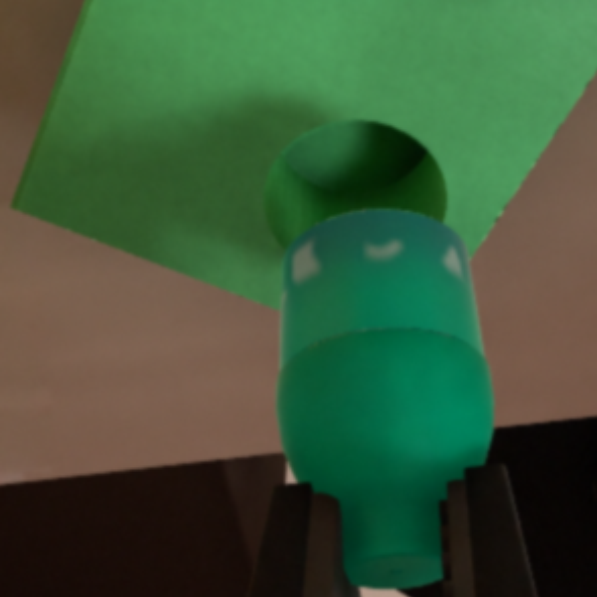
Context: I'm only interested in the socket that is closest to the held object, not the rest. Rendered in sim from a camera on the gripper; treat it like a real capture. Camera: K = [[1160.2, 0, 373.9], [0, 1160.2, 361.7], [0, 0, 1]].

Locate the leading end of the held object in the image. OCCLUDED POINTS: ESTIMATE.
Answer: [374, 260]

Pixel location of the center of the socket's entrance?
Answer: [355, 202]

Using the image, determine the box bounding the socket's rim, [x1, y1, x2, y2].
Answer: [263, 120, 446, 277]

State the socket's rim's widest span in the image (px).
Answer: 183

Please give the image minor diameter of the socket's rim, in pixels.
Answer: 157

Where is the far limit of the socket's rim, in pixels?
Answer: [358, 278]

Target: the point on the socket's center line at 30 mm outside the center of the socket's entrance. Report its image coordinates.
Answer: [357, 331]

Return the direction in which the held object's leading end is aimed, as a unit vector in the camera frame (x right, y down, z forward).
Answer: [-0.06, -0.88, 0.48]

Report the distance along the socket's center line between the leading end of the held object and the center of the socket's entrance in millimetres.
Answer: 22.5 mm

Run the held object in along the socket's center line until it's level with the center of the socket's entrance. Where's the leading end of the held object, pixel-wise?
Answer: [371, 170]

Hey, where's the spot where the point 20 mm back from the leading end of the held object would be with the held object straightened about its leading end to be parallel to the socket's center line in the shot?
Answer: [378, 361]

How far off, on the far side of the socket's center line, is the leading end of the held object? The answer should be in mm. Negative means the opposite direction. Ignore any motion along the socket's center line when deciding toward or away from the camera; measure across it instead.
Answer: -5.3

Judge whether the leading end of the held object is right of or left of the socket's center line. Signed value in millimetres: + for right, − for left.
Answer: 2.4

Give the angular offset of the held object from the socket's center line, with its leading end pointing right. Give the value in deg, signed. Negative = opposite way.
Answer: -2

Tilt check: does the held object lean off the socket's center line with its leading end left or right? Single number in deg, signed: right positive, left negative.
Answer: -2

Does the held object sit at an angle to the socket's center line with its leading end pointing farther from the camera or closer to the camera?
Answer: Closer

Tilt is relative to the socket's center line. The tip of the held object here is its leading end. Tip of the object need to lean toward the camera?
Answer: No

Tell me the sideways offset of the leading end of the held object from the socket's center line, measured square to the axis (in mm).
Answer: 5.8
